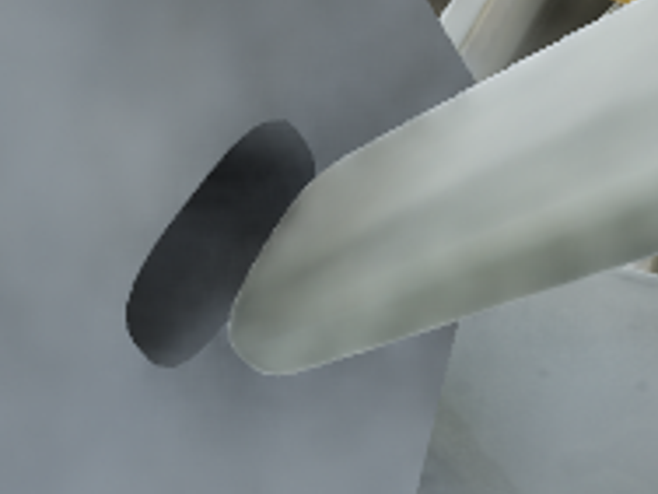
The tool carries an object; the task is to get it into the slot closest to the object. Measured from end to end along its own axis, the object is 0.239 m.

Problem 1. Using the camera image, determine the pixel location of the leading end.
[284, 276]
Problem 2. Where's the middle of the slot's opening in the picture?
[223, 242]
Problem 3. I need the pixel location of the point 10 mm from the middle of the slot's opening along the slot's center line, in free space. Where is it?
[350, 247]
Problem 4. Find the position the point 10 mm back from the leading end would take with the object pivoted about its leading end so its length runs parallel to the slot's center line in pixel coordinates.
[434, 287]
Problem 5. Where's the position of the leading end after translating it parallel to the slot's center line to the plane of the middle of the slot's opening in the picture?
[194, 270]
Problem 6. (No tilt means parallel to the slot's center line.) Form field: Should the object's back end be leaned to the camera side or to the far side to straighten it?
The back end should be leaned 11° to the far side.
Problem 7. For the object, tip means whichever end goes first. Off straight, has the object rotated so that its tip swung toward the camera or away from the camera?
Away from the camera
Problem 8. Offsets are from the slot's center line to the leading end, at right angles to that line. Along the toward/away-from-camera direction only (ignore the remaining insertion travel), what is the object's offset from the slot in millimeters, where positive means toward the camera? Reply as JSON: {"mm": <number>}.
{"mm": 2.5}
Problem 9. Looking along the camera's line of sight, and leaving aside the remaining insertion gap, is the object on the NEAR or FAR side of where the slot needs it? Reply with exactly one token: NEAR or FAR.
NEAR
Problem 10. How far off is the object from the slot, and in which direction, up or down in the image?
2.2 mm down
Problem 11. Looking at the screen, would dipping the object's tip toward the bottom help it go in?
No
